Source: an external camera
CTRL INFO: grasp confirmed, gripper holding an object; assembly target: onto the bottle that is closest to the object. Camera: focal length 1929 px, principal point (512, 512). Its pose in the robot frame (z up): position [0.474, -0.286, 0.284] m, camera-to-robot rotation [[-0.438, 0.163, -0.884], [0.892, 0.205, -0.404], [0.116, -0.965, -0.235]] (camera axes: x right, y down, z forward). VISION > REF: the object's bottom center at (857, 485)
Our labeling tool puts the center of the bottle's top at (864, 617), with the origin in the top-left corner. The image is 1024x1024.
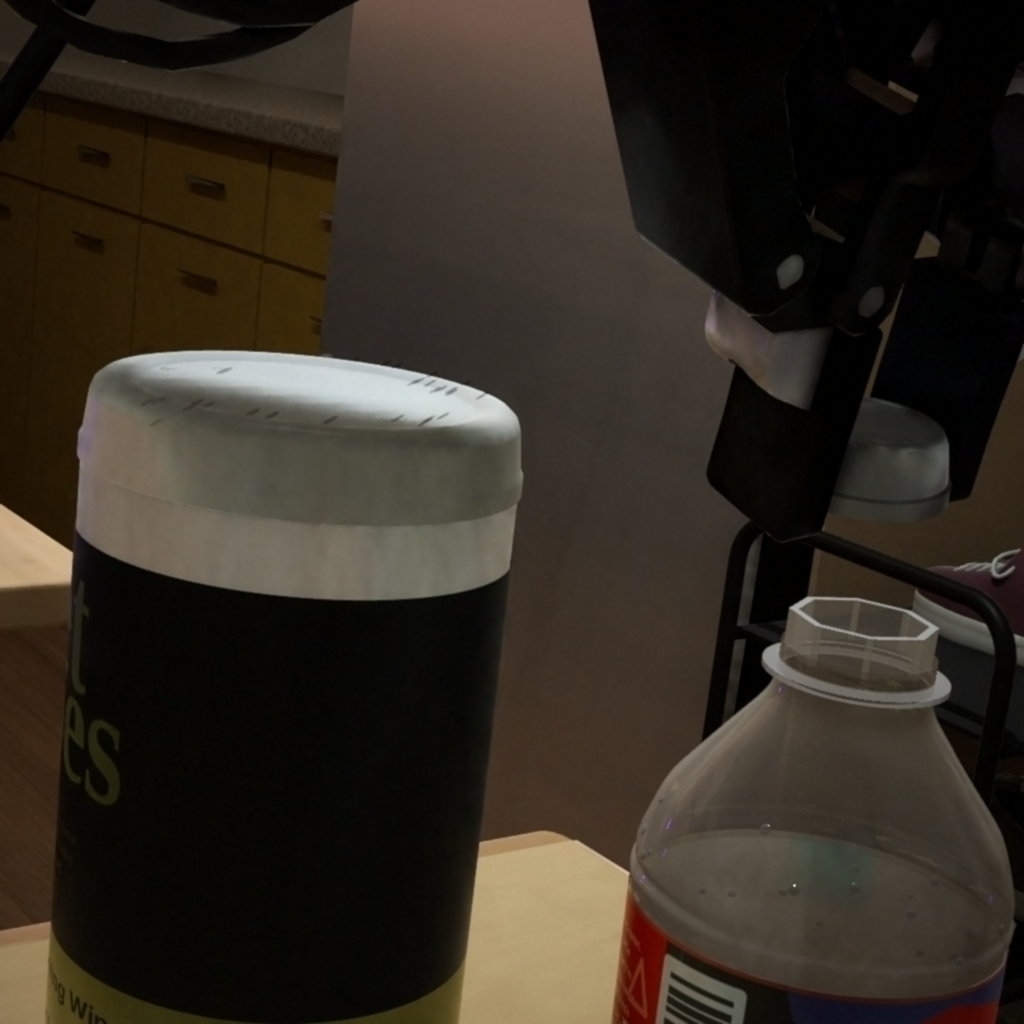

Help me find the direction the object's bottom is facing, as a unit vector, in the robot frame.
[-0.17, -0.06, -0.98]
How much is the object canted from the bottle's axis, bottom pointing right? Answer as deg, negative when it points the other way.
-1
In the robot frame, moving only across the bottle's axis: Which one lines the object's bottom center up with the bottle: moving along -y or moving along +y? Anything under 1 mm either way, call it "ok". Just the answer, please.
+y
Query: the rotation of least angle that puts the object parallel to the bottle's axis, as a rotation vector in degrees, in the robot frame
[4, -10, 0]
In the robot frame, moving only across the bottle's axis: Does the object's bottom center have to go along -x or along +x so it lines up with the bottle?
+x
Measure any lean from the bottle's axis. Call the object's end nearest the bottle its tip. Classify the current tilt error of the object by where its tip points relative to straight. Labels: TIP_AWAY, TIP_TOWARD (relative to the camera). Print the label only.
TIP_AWAY
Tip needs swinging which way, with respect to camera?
Toward the camera.
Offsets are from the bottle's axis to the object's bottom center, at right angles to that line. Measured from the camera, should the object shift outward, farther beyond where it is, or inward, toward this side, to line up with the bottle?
Inward
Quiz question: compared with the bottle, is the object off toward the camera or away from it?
Away from it
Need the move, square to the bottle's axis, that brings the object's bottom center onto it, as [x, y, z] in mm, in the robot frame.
[2.1, 5.2, 0.0]
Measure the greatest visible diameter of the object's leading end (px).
183
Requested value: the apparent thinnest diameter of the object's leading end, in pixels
66
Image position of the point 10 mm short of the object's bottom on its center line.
(867, 429)
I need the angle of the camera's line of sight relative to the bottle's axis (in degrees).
75
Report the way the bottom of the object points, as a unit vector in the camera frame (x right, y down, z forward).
[-0.10, 0.91, 0.40]
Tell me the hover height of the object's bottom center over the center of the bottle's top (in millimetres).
21
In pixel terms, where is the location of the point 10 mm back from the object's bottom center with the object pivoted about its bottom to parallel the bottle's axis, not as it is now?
(866, 426)
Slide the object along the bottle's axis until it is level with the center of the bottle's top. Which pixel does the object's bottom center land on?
(837, 607)
